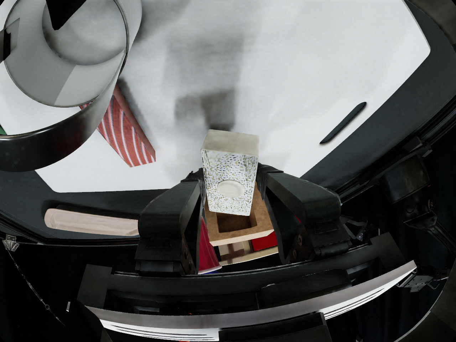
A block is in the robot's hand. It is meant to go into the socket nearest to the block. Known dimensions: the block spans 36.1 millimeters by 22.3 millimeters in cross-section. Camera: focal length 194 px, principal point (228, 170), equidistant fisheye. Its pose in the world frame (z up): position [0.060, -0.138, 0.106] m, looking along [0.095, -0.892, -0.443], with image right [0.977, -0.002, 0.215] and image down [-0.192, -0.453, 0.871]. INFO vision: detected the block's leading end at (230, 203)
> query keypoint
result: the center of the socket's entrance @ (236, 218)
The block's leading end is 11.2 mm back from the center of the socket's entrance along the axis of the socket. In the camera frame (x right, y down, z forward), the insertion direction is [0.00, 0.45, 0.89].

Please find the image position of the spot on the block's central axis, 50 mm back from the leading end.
(231, 165)

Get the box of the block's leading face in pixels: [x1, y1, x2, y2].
[209, 192, 251, 216]

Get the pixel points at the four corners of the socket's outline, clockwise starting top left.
(214, 210), (252, 203), (257, 226), (218, 233)

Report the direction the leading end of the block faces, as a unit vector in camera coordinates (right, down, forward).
[0.01, 0.68, 0.73]

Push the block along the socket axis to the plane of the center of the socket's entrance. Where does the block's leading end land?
(230, 207)

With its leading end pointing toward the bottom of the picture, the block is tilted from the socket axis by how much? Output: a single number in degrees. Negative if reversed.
16

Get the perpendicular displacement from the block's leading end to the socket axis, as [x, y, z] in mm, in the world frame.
[2.5, 0.0, 12.1]

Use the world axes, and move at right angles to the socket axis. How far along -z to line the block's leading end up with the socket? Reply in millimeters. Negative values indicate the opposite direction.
-12

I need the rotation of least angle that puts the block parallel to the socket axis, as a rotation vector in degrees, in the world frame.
[16, 0, 3]

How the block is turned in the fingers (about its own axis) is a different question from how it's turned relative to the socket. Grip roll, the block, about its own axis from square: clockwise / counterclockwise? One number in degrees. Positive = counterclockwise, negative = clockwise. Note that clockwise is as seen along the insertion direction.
-14

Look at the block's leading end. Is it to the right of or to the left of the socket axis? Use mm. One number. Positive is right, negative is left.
-5

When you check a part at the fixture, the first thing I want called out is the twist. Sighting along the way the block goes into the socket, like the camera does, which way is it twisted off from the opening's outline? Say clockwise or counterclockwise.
clockwise

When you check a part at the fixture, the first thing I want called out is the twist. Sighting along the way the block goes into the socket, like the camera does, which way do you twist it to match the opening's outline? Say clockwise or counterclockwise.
counterclockwise

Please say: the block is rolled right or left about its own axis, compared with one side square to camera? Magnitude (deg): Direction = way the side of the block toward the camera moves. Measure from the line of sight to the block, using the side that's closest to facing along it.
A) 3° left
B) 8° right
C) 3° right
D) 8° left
D

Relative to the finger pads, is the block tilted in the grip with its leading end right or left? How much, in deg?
0°

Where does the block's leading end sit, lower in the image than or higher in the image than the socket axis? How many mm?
higher, 11 mm

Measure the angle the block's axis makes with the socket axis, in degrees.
16°
